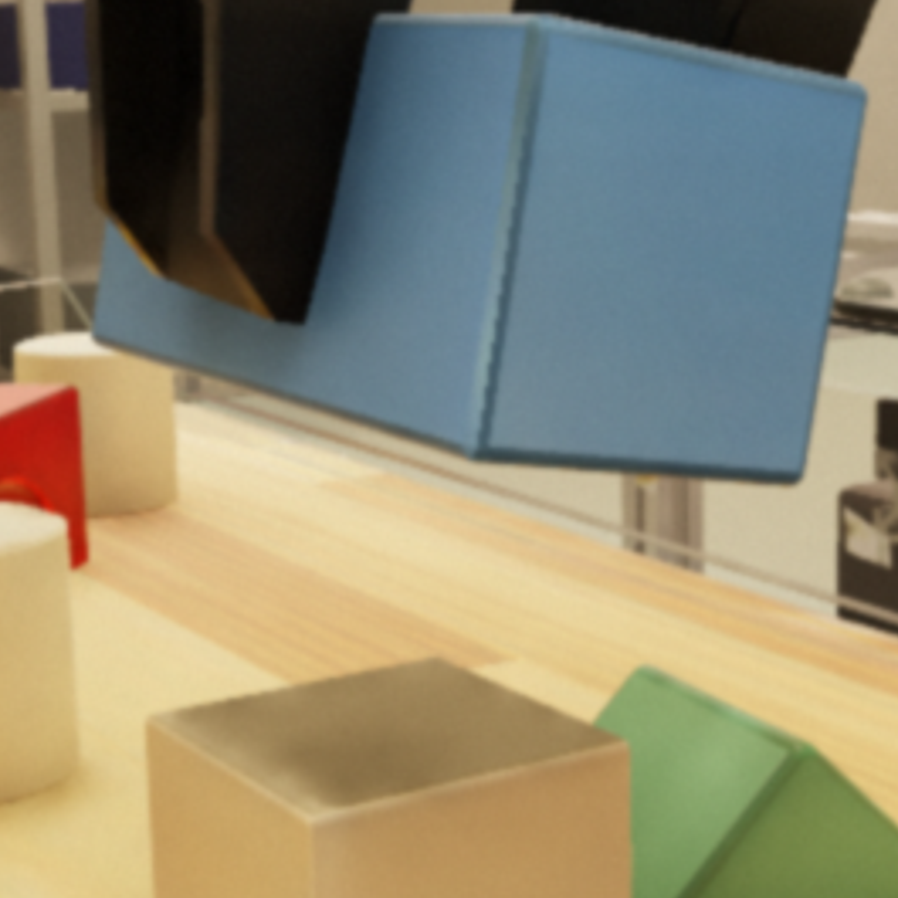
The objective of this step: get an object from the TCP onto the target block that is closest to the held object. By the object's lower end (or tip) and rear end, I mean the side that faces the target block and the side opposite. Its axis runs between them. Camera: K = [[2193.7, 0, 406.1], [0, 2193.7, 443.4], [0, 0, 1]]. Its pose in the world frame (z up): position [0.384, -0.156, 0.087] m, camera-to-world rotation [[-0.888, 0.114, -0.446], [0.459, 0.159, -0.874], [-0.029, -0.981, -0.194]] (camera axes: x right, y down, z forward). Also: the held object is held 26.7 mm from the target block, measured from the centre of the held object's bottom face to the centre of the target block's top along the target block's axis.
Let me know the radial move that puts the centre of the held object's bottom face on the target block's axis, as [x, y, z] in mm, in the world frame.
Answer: [1.4, -4.2, 0.0]

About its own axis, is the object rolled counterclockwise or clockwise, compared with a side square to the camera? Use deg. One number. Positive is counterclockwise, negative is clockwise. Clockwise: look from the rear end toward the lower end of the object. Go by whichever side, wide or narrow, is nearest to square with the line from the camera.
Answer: 33

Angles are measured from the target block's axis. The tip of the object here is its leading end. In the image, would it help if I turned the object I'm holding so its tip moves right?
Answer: Yes

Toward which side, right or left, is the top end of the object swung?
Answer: right

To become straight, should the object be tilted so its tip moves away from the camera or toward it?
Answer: It should be tilted so its tip moves away from the camera.

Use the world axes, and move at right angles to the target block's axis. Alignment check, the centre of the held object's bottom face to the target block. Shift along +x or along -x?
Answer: +x

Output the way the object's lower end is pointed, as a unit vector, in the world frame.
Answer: [0.20, 0.00, -0.98]

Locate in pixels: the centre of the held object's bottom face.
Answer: (409, 410)

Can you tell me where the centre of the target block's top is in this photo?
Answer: (379, 725)

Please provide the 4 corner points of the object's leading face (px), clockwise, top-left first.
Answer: (85, 344), (368, 373), (808, 490), (471, 464)

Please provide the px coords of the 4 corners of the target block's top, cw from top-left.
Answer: (135, 712), (437, 651), (638, 739), (307, 818)

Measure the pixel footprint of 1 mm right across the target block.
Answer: 12.2

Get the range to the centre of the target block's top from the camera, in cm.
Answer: 18.1 cm

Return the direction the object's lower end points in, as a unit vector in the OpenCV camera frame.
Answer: [-0.14, 0.98, 0.10]

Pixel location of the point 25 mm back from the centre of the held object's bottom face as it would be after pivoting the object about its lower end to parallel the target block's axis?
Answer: (400, 85)

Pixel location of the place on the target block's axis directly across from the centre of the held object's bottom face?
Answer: (369, 404)

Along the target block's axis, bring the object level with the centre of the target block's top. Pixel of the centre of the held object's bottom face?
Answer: (419, 736)
